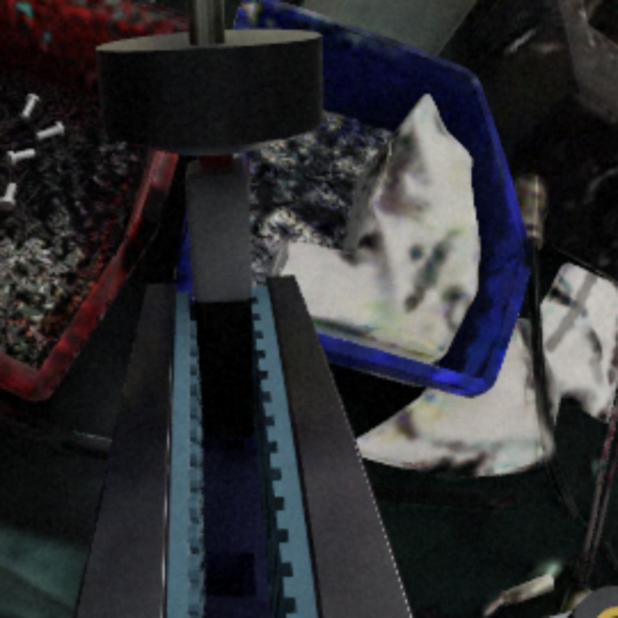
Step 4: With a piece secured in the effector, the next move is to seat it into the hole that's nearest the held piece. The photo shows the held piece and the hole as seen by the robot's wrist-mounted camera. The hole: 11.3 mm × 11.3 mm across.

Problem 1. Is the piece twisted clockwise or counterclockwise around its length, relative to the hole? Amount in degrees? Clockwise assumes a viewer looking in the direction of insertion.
Clockwise, 2 deg

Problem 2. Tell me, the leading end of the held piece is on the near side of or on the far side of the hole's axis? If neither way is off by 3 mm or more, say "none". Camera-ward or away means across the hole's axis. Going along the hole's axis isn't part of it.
none

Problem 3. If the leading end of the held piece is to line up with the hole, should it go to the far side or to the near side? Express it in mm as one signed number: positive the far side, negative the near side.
2

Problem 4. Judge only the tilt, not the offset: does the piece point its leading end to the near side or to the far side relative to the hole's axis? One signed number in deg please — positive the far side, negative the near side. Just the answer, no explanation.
-13

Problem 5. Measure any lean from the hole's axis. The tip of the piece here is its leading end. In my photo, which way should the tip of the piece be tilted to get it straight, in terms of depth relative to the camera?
Away from the camera
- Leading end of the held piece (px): (228, 424)
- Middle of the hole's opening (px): (226, 425)
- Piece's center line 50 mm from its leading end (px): (215, 159)
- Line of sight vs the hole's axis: 36 deg
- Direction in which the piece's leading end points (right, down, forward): [0.08, 0.91, 0.40]
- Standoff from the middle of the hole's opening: 4 mm
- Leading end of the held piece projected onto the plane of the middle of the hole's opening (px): (225, 434)
